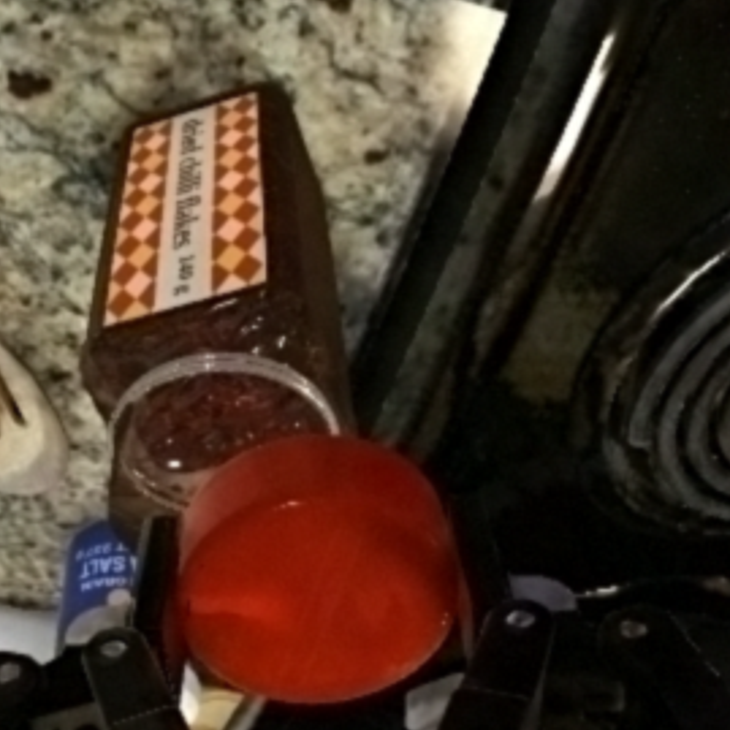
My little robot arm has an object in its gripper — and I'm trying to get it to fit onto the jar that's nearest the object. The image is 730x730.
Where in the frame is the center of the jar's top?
[223, 517]
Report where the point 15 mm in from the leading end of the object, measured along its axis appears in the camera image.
[316, 589]
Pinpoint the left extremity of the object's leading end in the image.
[180, 547]
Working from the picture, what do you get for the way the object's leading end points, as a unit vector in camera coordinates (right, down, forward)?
[-0.02, -0.37, 0.93]
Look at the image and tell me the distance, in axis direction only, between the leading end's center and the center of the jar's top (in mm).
8 mm
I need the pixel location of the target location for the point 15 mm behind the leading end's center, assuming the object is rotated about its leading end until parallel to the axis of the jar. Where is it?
[318, 603]
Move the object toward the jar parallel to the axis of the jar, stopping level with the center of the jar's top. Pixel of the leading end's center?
[311, 514]
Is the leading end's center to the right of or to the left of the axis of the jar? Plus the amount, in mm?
Right, 19 mm
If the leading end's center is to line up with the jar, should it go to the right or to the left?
Left
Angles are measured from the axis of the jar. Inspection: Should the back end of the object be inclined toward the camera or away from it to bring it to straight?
The back end should be inclined 16° away from the camera.
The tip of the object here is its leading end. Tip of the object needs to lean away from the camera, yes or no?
No
